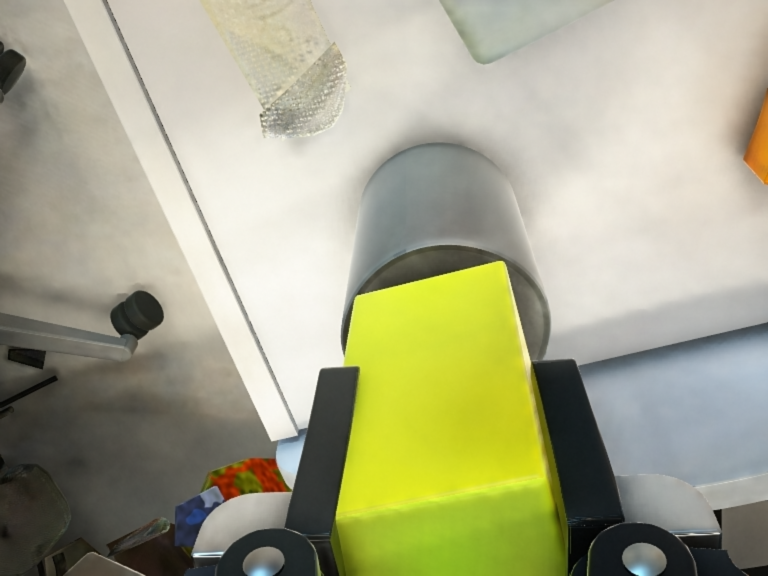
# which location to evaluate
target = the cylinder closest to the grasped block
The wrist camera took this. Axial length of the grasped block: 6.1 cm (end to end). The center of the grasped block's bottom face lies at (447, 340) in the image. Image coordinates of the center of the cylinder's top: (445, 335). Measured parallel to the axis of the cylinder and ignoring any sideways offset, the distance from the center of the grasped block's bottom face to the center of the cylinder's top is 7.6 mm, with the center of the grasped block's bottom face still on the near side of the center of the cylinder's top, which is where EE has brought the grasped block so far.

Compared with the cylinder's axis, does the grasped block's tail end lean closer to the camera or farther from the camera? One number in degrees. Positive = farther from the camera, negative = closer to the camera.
-1
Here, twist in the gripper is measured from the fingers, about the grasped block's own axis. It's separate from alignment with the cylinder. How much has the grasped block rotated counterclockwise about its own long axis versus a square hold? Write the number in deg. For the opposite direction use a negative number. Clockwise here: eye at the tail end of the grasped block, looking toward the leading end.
11
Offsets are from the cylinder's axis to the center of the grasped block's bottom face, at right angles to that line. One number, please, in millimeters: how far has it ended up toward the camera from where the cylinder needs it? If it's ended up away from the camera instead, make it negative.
+3.6 mm
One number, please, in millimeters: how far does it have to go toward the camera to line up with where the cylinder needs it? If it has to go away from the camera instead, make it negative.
-3.6 mm
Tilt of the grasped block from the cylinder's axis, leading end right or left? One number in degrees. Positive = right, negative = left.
1
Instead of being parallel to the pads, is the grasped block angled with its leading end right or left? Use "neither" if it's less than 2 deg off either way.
neither
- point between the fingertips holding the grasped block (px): (450, 418)
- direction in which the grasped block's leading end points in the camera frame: [0.05, -0.46, 0.89]
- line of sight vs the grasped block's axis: 31 deg
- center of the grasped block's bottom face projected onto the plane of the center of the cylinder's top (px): (445, 320)
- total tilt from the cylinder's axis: 2 deg
